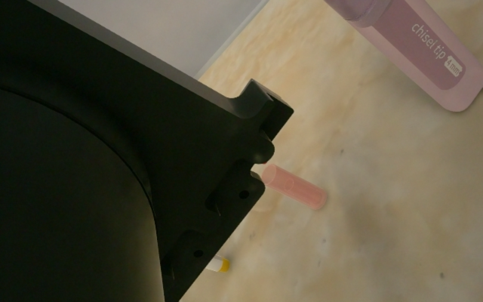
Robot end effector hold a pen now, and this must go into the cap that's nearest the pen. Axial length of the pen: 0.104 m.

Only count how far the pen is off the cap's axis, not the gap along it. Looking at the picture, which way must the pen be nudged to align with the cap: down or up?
Down
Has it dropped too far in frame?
No
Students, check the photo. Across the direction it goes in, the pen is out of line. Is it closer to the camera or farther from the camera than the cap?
Closer
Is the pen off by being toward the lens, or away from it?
Toward the lens, 2 mm.
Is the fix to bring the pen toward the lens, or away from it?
Away from the lens, 2 mm.
